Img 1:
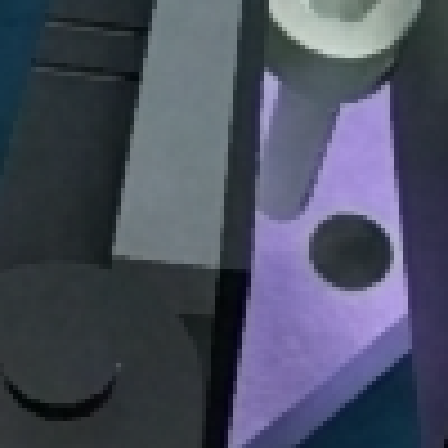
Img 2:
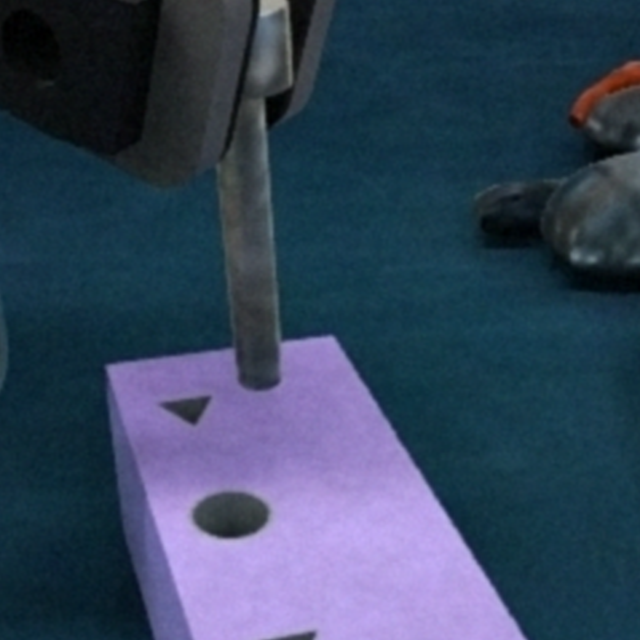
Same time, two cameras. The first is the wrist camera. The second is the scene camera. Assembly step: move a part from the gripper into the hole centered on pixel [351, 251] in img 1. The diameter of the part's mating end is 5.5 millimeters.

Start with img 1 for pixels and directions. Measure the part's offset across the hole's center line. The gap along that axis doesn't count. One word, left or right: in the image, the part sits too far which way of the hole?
left
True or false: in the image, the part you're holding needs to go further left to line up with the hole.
False
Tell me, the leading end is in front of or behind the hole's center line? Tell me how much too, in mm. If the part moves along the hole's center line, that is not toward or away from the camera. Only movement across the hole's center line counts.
3 mm in front
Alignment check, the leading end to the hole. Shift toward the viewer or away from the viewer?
away
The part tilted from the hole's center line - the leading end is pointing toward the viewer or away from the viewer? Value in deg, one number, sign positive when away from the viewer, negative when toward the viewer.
4
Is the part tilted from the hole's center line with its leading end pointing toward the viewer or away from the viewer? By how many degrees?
4° away
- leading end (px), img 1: (281, 197)
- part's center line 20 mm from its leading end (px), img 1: (304, 114)
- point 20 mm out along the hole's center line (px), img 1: (382, 173)
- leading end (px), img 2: (260, 381)
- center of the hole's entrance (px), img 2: (231, 514)
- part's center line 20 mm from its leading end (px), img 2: (246, 220)
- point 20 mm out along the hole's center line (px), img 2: (225, 373)
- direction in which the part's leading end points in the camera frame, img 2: [0.04, 0.76, 0.65]
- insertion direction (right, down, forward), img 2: [-0.02, 0.74, 0.68]
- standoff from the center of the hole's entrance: 14 mm
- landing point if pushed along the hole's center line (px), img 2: (261, 475)
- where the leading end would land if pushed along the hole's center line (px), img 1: (267, 250)
